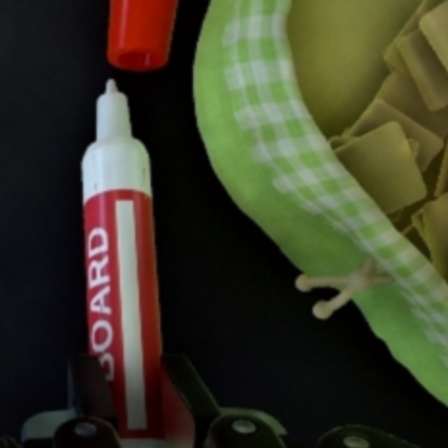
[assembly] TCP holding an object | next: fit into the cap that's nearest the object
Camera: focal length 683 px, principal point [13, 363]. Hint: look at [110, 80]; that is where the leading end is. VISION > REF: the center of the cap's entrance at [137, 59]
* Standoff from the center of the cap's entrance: 4.5 mm
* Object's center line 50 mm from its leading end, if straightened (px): [90, 259]
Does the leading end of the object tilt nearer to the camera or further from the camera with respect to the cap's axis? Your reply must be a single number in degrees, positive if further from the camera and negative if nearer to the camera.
16
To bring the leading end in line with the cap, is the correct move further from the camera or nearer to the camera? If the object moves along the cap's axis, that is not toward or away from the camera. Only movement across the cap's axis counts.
Nearer
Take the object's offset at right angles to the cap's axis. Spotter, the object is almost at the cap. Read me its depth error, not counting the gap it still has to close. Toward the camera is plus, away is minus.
-4.3 mm
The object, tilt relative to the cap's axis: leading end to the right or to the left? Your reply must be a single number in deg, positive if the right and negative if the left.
-9
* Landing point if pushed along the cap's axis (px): [112, 64]
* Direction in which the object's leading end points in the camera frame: [-0.01, -0.97, 0.24]
